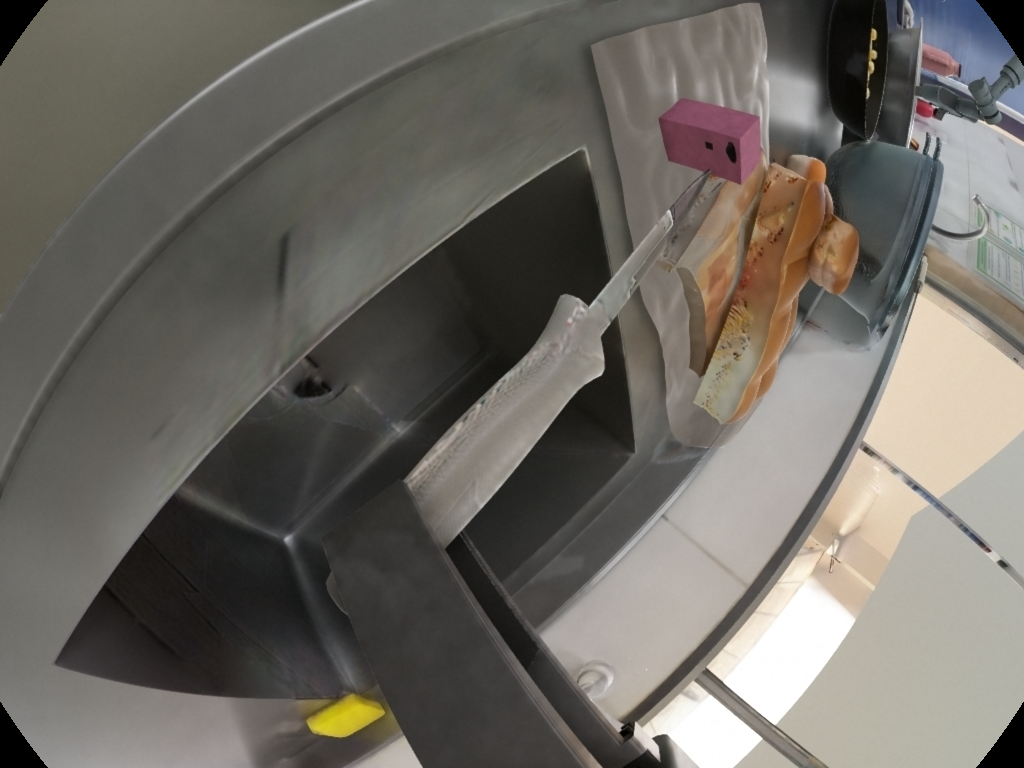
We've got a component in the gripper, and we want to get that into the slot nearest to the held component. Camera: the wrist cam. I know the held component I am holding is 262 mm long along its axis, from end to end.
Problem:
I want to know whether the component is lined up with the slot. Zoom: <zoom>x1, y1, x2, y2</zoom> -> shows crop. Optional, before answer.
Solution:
<zoom>630, 110, 750, 230</zoom>
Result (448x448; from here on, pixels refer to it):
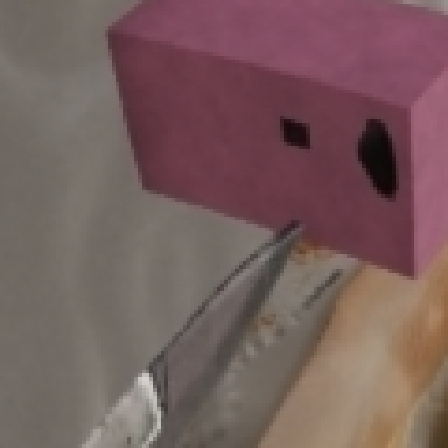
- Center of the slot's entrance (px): [376, 158]
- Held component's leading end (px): [298, 228]
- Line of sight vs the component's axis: 31 deg
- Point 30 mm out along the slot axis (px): [295, 250]
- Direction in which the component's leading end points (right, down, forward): [0.62, -0.71, 0.32]
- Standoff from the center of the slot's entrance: 3.00 cm
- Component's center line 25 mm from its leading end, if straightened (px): [219, 316]
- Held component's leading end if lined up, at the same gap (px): [295, 249]
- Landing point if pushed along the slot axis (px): [380, 137]
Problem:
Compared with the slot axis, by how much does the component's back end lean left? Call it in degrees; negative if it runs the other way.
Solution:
-1
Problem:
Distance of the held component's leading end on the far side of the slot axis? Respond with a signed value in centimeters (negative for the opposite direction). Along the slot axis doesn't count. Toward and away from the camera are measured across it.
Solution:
-0.44
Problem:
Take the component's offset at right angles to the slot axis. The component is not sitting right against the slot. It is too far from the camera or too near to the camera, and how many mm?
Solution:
Too near to the camera, by 4.4 mm.
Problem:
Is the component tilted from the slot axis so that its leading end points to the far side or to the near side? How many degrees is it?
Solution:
Far side, 15 deg
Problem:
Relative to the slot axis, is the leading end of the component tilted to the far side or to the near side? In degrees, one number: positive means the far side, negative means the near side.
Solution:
15
